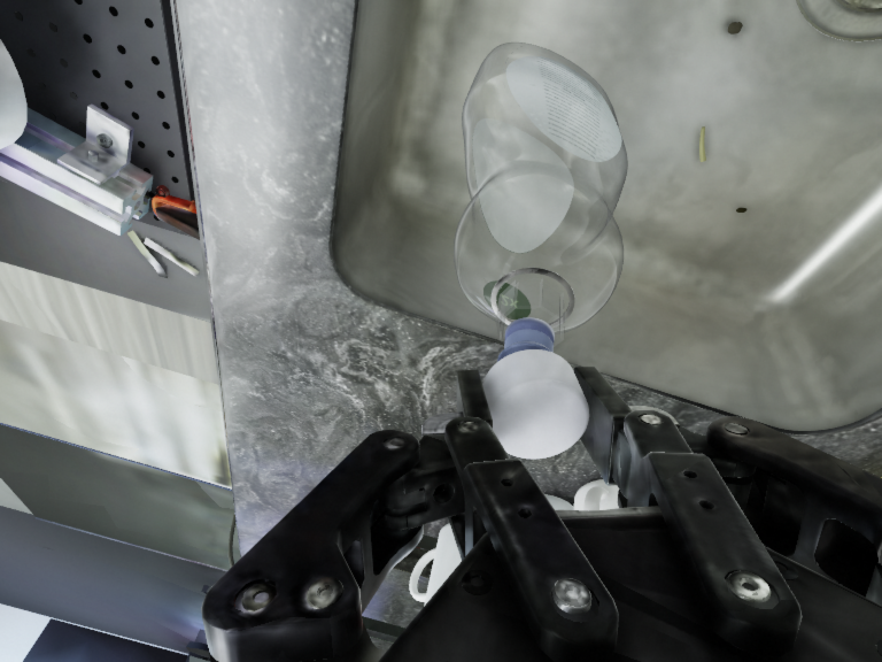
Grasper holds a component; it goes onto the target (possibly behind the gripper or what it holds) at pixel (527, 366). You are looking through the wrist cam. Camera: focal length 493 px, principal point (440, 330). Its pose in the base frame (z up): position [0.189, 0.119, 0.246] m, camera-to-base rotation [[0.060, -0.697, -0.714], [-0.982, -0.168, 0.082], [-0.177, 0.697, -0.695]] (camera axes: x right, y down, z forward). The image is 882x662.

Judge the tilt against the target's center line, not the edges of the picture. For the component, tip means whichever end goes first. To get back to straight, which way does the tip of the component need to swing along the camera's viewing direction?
Toward the camera
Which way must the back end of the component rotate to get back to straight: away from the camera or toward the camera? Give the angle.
Away from the camera, 15°
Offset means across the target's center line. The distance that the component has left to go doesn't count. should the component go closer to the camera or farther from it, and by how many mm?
closer to the camera, 4.4 mm
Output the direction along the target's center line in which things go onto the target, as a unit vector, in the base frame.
[0.00, 0.00, -1.00]
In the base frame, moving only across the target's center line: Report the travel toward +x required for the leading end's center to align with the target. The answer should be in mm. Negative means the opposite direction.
+4.2
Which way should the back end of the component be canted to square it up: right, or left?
It should be canted left.
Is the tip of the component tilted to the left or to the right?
The tip is tilted to the left.
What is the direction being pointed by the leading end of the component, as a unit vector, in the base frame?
[-0.27, 0.19, -0.94]
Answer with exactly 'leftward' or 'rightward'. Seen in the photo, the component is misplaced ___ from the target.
rightward
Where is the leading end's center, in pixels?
(528, 389)
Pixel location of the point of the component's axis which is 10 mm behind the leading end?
(534, 407)
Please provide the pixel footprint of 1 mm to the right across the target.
3.0
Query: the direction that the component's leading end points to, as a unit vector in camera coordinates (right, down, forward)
[-0.04, -0.50, 0.87]
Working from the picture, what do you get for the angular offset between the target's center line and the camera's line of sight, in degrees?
48
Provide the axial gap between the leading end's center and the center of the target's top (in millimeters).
6.3
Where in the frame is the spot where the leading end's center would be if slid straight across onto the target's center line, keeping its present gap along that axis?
(526, 380)
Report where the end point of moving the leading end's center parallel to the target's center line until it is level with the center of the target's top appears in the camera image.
(529, 374)
